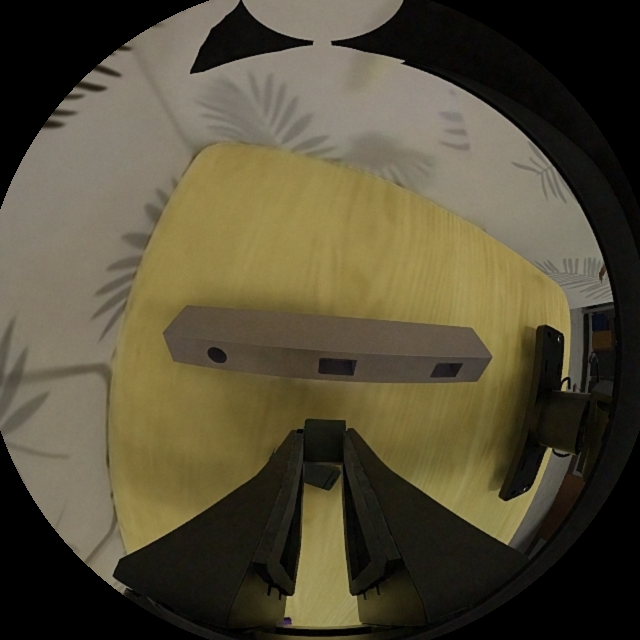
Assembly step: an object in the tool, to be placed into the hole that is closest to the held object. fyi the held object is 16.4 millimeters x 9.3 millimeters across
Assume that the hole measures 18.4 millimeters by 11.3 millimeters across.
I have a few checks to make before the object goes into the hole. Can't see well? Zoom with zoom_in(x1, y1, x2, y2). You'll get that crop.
zoom_in(230, 320, 410, 500)
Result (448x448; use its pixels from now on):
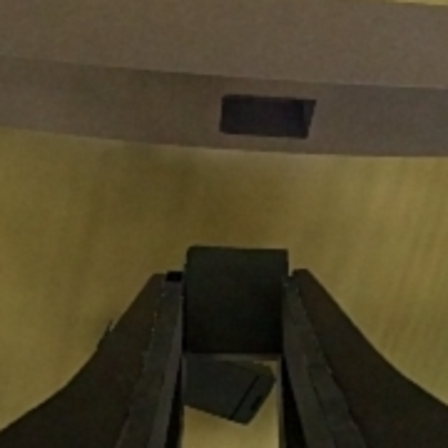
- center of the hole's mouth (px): (266, 117)
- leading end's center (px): (233, 254)
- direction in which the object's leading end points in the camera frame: [0.01, -0.74, 0.68]
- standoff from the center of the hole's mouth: 0.0313 m
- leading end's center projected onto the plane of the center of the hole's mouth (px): (235, 121)
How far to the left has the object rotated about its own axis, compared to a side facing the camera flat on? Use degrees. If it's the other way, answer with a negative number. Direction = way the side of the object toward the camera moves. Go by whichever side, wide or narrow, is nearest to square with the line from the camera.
-10
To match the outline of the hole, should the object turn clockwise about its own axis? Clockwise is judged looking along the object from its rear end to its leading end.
no
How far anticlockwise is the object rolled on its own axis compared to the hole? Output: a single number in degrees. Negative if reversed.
-5
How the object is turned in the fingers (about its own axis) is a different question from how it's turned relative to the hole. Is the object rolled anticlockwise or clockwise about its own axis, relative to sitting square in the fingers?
clockwise
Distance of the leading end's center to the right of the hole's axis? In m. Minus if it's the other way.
-0.0062
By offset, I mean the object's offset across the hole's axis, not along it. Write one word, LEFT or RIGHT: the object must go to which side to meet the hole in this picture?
RIGHT
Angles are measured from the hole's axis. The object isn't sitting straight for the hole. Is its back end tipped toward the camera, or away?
Away
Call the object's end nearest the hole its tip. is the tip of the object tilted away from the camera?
no
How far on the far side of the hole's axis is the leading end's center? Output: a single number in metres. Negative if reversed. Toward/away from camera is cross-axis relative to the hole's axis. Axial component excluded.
0.0011
